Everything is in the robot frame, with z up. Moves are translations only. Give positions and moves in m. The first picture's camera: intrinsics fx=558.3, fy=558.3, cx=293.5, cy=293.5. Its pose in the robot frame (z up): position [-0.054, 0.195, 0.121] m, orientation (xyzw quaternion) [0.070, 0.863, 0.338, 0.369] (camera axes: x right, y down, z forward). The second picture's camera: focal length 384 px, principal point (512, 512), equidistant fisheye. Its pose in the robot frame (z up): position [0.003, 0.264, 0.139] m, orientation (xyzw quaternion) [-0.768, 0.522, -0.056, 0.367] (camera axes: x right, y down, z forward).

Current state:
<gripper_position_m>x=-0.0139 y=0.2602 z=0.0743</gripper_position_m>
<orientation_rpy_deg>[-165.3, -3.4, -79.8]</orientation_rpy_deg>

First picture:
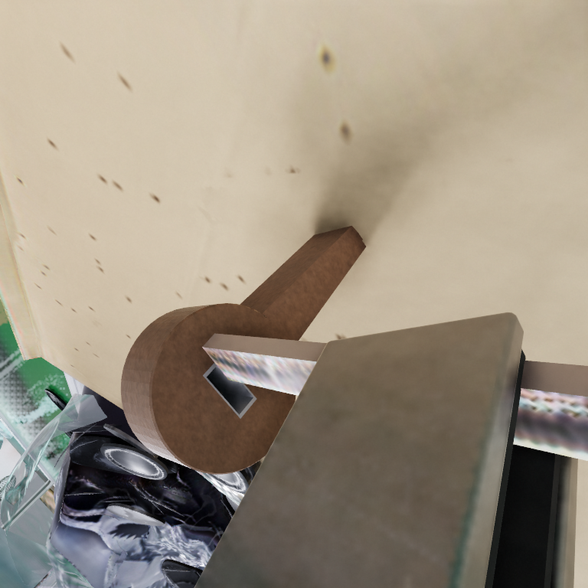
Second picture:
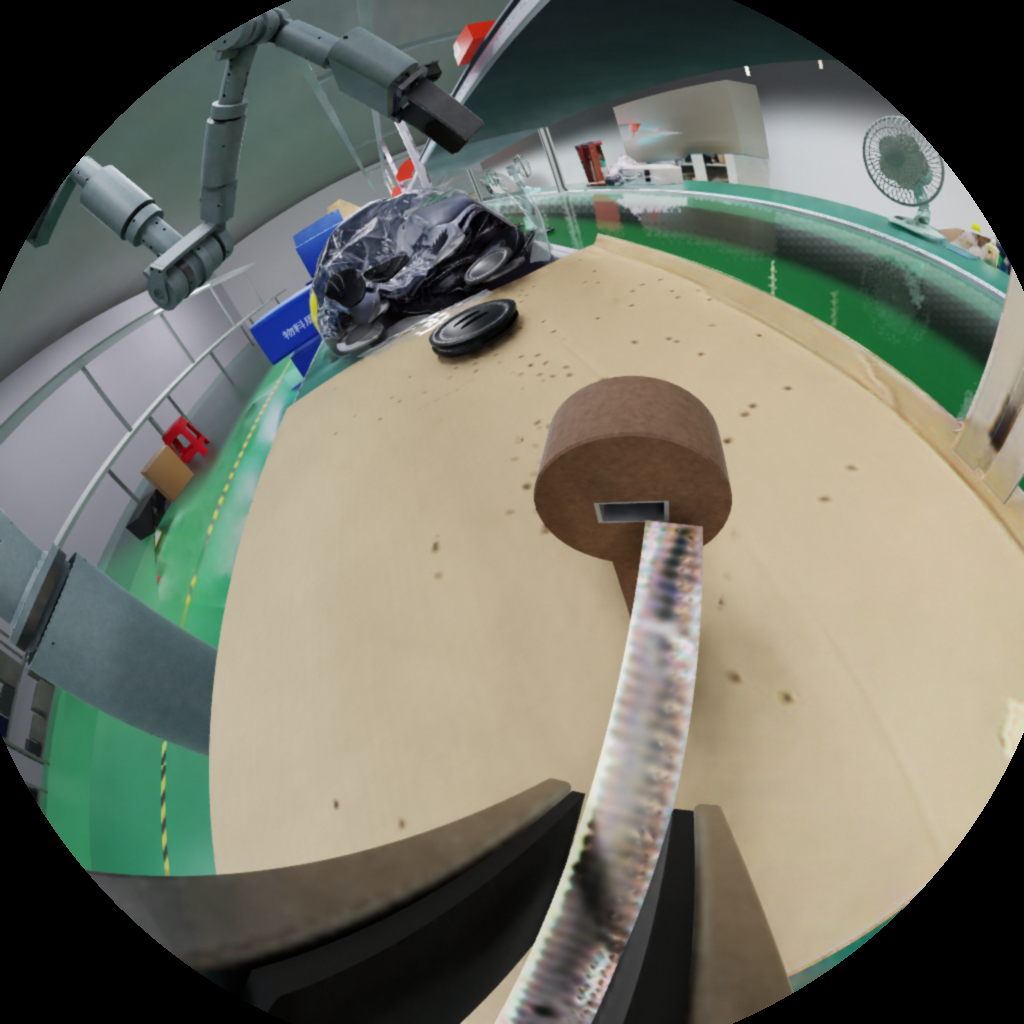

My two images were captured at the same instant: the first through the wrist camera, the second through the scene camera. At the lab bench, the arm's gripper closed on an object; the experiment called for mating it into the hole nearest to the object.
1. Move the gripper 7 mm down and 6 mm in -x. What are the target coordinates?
x=-0.0199 y=0.2602 z=0.0673

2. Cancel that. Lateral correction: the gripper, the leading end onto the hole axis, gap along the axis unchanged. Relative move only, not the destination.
x=-0.0022 y=0.0086 z=0.0019
